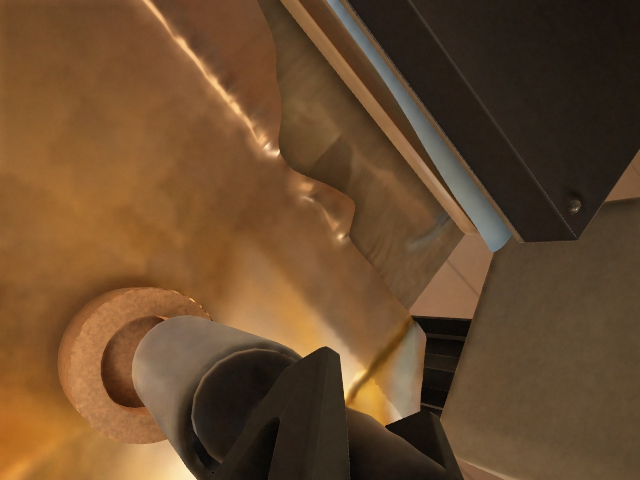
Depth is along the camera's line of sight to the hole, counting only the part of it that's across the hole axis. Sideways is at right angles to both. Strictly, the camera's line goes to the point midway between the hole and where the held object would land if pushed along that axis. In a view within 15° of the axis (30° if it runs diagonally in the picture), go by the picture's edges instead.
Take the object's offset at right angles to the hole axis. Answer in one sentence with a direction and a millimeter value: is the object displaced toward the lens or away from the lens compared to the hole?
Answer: It is displaced 5.6 mm away from the lens.

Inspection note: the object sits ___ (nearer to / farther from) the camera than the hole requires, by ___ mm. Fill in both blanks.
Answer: Farther from, 5.6 mm

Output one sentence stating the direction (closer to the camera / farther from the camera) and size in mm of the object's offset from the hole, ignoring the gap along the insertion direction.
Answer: The object is 5.6 mm farther from the camera.

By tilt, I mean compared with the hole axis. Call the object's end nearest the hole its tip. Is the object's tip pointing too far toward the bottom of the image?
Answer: No

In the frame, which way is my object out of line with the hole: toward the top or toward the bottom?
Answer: top

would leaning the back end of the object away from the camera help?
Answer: yes

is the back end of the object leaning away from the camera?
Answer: no
